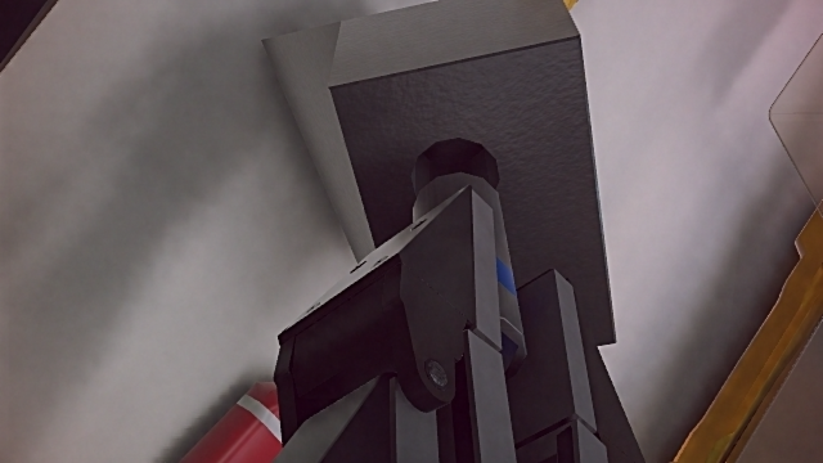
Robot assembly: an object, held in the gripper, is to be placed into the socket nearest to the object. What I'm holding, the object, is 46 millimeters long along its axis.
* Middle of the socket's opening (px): (455, 177)
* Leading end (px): (457, 209)
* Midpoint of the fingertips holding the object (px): (469, 278)
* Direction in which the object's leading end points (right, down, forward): [-0.01, -0.58, 0.82]
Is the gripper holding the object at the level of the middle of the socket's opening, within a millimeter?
No
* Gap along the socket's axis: 12.9 mm
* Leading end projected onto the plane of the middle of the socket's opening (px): (454, 181)
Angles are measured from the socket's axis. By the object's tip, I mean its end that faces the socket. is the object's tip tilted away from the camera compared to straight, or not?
no
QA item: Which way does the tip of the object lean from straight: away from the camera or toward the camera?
The tip leans 3.4° toward the camera.
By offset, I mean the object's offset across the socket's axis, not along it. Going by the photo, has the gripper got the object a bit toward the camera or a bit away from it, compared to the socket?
A bit away from the camera, 0.9 mm.
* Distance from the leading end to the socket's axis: 1.0 mm
